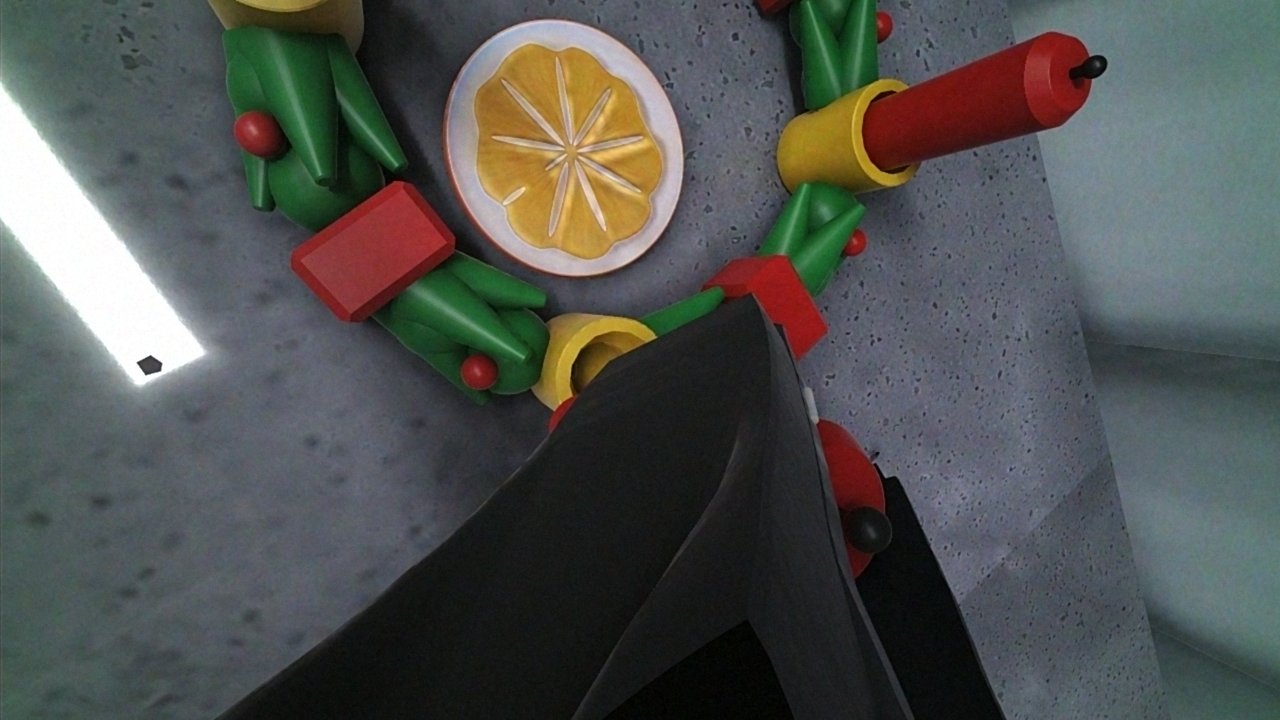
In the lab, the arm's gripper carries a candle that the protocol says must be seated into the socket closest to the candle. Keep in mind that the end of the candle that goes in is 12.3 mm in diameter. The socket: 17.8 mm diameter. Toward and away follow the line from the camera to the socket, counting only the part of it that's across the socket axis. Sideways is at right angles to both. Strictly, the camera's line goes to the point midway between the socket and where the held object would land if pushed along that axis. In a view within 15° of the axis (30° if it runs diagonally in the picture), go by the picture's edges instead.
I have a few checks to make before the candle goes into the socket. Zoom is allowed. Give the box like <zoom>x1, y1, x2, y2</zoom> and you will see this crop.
<zoom>440, 260, 770, 590</zoom>
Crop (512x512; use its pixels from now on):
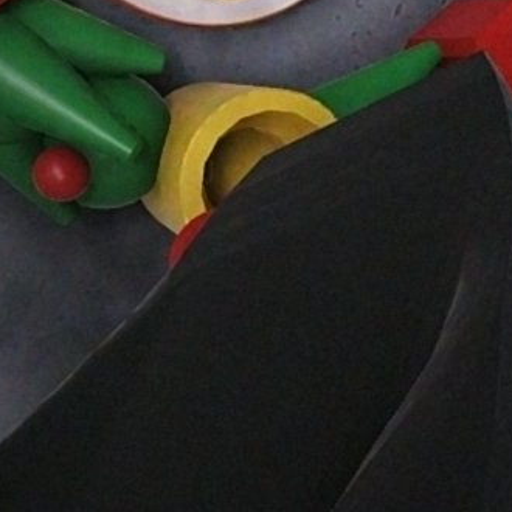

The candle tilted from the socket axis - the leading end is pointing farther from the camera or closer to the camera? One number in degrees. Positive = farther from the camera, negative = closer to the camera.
0

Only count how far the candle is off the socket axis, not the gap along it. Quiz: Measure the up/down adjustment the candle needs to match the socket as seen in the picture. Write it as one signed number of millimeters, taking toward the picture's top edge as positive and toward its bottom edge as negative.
+11 mm

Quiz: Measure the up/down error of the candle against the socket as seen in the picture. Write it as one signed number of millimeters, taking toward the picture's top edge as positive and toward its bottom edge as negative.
-11 mm

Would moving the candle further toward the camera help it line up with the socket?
No

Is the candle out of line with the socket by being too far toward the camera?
Yes

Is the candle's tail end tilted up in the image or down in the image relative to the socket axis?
Up

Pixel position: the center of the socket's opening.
(273, 184)

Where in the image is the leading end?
(215, 260)

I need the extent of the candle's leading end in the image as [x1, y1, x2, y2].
[165, 208, 263, 312]

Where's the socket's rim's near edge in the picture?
(211, 149)

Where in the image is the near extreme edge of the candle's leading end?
(171, 238)

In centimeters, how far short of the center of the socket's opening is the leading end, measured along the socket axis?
0.5 cm

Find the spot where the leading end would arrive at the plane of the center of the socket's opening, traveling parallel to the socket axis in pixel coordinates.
(202, 250)
